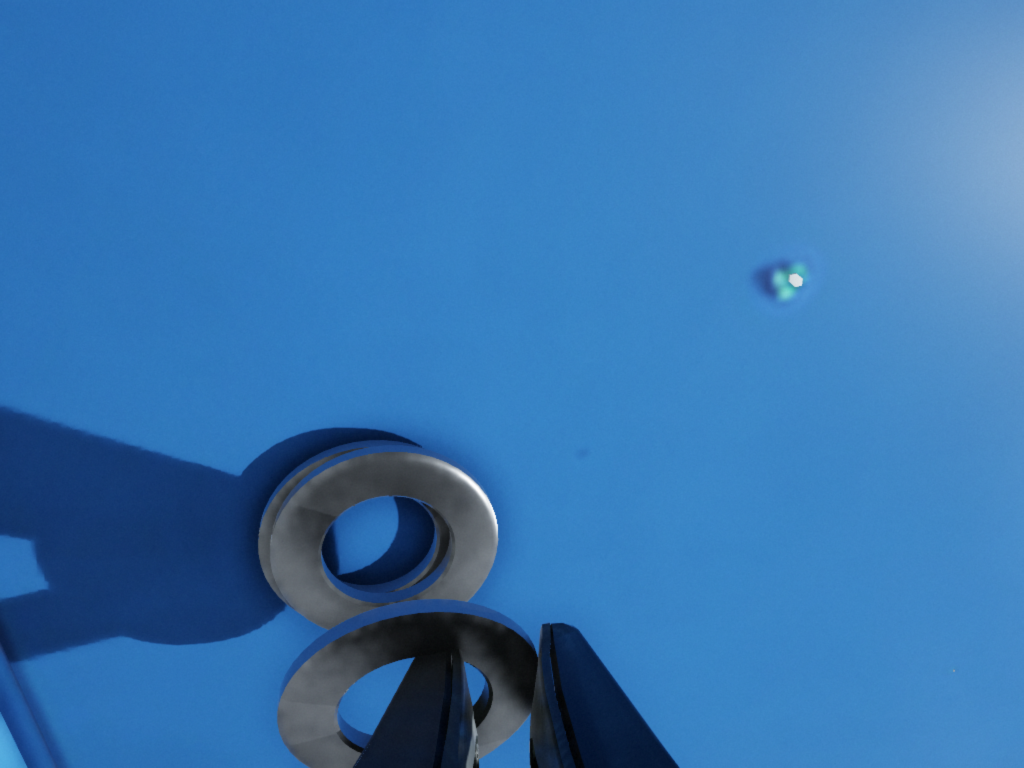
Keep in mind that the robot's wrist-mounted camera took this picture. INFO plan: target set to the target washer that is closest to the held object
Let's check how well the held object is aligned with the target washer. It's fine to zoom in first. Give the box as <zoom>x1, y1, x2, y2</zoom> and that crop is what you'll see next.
<zoom>230, 288, 710, 768</zoom>
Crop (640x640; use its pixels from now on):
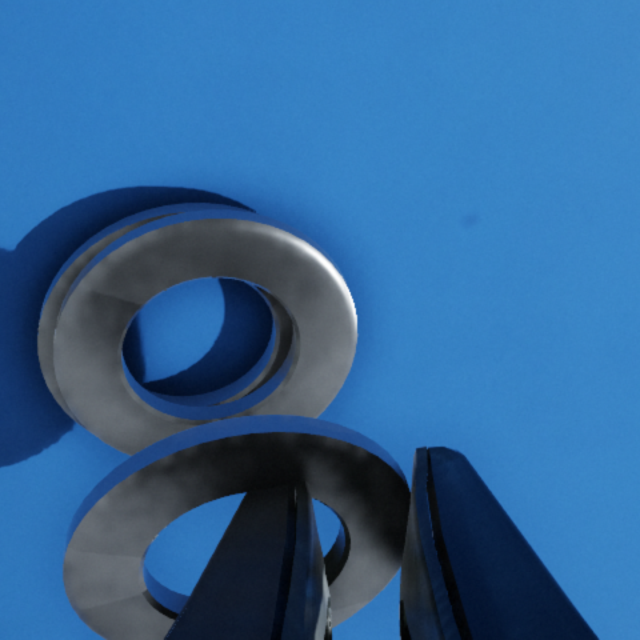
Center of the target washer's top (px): [210, 353]
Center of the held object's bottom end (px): [242, 534]
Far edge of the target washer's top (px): [226, 468]
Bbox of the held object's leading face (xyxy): [63, 411, 410, 639]
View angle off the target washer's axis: 37.2°
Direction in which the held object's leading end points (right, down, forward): [-0.22, -0.54, 0.81]
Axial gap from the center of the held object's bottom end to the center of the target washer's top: 18.2 mm
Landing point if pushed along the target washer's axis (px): [223, 399]
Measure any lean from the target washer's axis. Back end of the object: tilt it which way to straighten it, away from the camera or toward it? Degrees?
Toward the camera, 7.4°
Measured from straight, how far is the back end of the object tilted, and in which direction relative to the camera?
7.4°, away from the camera
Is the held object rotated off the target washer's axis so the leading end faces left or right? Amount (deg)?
Left, 0.2°
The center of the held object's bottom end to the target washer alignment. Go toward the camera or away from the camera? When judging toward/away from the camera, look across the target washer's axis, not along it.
Toward
